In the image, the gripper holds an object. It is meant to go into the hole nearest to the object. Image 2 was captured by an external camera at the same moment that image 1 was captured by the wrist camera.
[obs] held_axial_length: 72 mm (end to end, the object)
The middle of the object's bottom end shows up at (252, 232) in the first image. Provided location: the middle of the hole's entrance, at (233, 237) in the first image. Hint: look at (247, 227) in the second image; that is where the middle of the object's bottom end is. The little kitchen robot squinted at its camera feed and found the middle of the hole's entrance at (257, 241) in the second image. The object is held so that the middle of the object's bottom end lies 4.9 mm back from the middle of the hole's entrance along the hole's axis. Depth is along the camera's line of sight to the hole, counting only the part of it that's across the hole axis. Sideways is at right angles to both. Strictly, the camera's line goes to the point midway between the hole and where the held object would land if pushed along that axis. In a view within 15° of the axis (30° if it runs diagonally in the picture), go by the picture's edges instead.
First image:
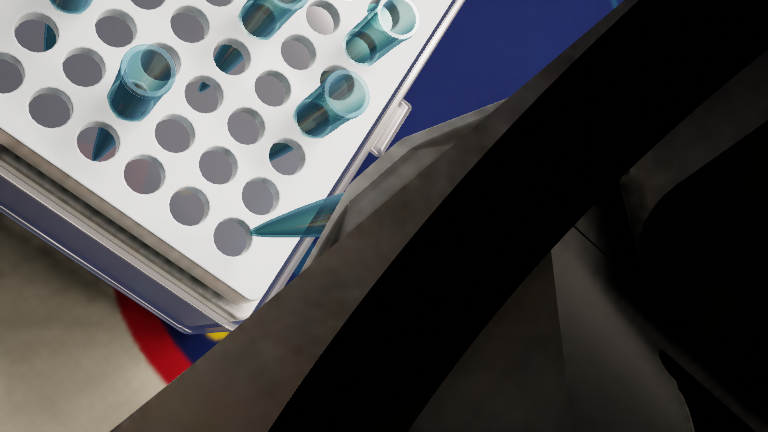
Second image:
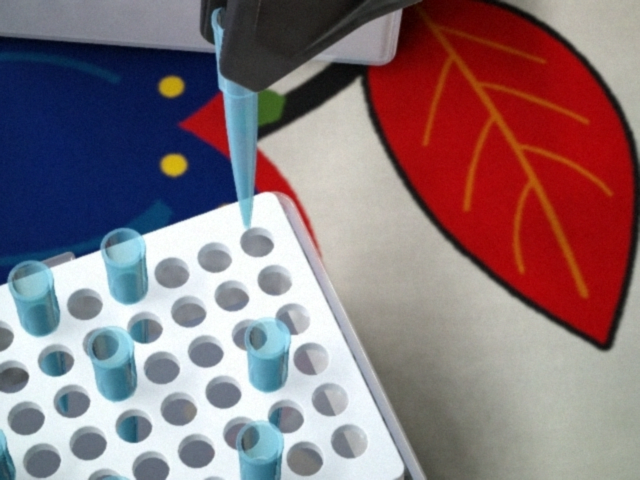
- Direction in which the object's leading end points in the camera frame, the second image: [-0.01, 0.56, 0.83]
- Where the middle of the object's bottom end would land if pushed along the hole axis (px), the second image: (247, 237)
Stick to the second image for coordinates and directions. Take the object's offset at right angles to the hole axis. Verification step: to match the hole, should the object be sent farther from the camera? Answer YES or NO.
NO
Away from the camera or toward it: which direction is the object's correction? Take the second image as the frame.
Toward the camera.
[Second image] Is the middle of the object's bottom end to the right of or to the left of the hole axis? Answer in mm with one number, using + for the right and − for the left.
-2.4
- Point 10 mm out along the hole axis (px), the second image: (257, 220)
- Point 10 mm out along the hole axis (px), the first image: (247, 229)
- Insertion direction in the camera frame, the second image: [-0.03, 0.47, 0.88]
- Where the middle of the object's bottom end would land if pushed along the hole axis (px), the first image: (245, 235)
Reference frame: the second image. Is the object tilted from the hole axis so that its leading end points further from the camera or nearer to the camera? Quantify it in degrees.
5.7° nearer
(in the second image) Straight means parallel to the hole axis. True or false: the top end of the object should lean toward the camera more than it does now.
True
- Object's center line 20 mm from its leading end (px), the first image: (292, 224)
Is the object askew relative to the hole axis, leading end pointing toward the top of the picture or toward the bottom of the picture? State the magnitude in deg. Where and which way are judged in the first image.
5.6° up
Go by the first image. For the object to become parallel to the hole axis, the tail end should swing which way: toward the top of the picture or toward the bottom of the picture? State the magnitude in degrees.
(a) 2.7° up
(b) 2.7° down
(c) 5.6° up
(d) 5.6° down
c
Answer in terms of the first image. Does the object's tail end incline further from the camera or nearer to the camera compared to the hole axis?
Further
